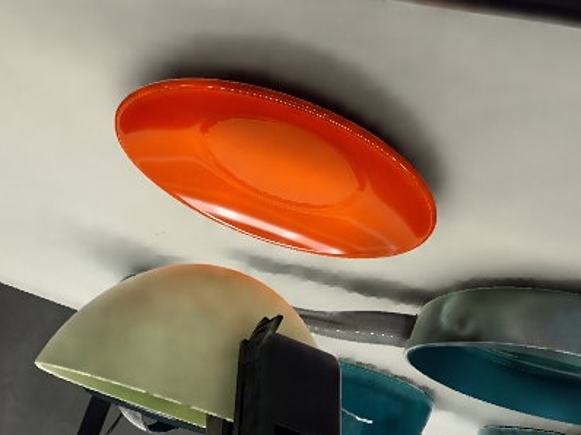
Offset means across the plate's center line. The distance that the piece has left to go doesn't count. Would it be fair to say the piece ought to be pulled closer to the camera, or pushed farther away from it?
pushed
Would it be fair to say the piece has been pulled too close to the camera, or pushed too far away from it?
pulled
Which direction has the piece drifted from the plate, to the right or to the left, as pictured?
It has drifted to the left.
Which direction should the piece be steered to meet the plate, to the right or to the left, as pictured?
It should be steered to the right.
